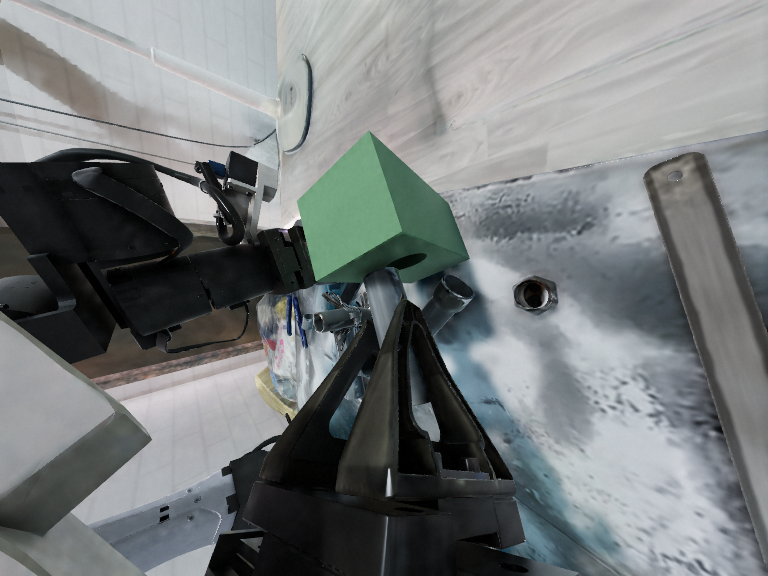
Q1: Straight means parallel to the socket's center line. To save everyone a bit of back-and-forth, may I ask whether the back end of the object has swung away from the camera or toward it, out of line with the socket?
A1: Toward

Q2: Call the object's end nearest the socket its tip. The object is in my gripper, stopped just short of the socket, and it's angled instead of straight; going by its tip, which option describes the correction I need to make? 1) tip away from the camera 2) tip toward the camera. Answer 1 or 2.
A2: 2

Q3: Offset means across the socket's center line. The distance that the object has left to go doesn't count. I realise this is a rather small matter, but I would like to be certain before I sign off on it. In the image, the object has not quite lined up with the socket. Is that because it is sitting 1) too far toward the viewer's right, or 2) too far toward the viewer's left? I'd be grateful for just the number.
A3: 2

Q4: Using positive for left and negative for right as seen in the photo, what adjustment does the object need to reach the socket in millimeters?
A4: -16.5 mm
